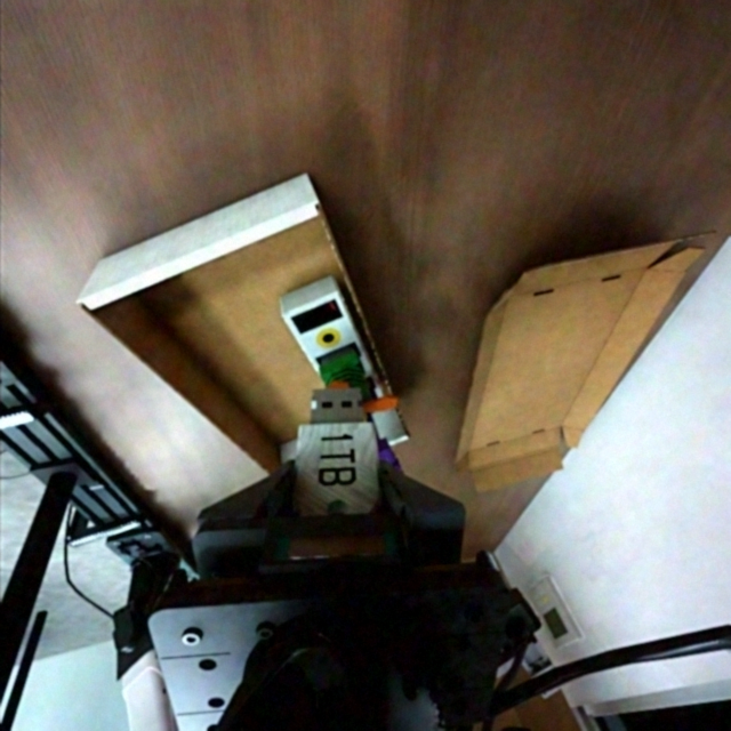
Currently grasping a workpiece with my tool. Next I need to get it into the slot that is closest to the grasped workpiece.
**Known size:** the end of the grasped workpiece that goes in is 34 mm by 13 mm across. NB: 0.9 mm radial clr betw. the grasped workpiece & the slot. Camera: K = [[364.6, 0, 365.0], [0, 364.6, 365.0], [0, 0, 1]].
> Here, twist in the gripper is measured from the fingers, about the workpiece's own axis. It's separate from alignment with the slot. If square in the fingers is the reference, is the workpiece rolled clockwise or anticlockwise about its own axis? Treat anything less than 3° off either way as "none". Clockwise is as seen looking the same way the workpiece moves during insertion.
none
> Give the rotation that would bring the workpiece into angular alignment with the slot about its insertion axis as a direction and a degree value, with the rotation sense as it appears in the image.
anticlockwise 20 deg
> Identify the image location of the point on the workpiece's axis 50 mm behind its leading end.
(337, 448)
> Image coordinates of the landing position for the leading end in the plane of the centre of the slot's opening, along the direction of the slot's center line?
(317, 317)
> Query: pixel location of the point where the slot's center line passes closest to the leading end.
(337, 394)
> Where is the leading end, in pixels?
(337, 394)
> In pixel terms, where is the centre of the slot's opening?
(317, 317)
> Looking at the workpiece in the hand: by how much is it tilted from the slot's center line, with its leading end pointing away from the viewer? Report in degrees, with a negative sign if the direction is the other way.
9
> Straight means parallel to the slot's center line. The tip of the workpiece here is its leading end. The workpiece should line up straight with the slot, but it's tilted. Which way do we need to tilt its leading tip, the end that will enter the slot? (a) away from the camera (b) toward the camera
b
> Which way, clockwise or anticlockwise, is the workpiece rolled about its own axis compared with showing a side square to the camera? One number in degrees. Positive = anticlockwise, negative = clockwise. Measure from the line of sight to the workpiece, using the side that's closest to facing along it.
1
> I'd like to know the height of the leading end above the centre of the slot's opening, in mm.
93 mm
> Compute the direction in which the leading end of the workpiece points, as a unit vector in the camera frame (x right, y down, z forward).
[-0.07, -0.59, 0.80]
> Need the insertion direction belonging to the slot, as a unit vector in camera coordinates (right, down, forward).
[-0.24, -0.68, 0.69]
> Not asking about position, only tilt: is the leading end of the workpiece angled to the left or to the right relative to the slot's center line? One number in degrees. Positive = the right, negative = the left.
9
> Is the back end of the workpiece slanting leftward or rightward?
It slants leftward.
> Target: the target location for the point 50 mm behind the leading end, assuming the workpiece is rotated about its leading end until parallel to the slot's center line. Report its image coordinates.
(352, 453)
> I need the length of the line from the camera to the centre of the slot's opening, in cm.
33.0 cm
